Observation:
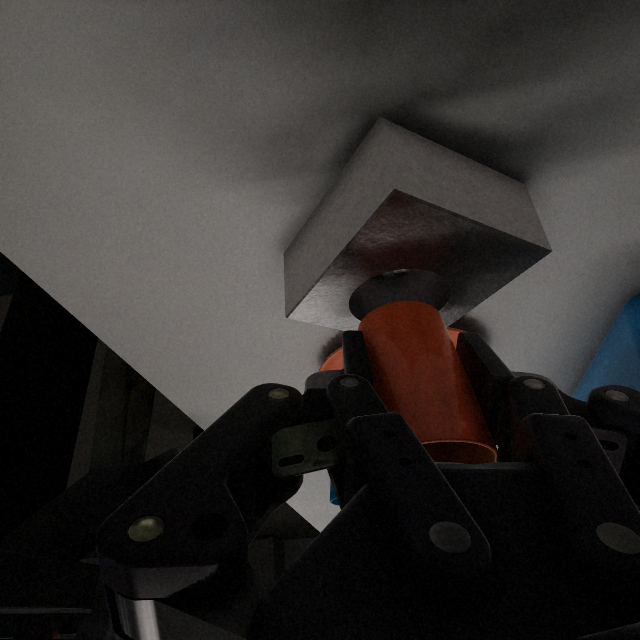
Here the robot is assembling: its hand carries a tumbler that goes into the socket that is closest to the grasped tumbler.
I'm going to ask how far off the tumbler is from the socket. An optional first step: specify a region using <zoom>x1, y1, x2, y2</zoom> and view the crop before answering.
<zoom>290, 220, 580, 510</zoom>
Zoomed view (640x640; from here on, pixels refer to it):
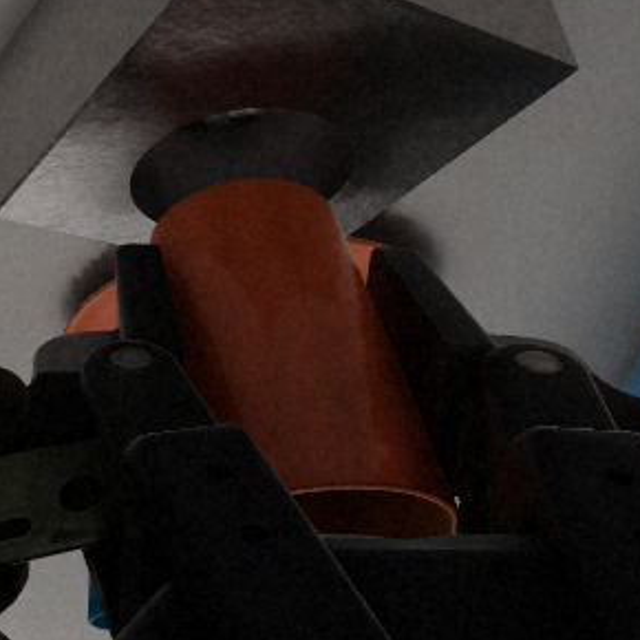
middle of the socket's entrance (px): (241, 177)
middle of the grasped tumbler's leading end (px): (241, 235)
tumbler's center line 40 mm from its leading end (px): (287, 461)
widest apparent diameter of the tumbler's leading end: 189 px
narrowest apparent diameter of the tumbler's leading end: 109 px
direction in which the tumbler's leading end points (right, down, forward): [-0.06, -0.79, 0.61]
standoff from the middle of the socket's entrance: 9 mm
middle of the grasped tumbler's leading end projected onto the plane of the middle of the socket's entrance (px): (233, 189)
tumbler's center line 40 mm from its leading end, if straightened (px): (282, 473)
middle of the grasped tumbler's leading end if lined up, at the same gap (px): (249, 223)
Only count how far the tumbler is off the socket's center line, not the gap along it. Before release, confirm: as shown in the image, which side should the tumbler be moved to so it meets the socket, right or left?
Right
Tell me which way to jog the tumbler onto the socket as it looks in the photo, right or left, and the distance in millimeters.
Right, 2 millimeters
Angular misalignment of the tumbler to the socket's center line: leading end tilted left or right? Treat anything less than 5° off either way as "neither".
neither
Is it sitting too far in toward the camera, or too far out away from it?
Too far out away from it
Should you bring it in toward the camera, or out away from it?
In toward the camera
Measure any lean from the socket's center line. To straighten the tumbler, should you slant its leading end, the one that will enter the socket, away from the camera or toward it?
toward
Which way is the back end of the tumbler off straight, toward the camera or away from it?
Toward the camera, by 6°.
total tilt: 6°
